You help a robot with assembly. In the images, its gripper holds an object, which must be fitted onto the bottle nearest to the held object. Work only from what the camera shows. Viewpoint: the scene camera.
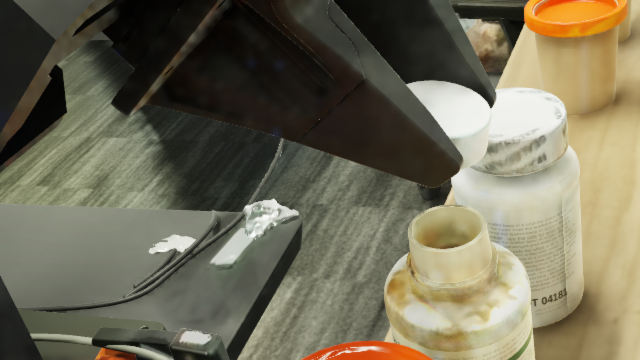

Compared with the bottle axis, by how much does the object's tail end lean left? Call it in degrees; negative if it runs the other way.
-13.6

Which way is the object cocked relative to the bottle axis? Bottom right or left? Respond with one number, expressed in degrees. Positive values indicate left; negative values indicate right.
+13.6

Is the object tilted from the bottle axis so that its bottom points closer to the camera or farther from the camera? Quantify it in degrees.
Farther, 5.3 deg

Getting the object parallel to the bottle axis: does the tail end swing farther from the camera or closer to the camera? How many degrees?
Farther, 5.3 deg
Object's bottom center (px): (433, 141)
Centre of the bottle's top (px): (446, 226)
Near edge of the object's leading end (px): (437, 173)
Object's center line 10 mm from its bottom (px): (438, 108)
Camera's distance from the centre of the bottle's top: 23.9 cm
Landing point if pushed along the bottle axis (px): (446, 227)
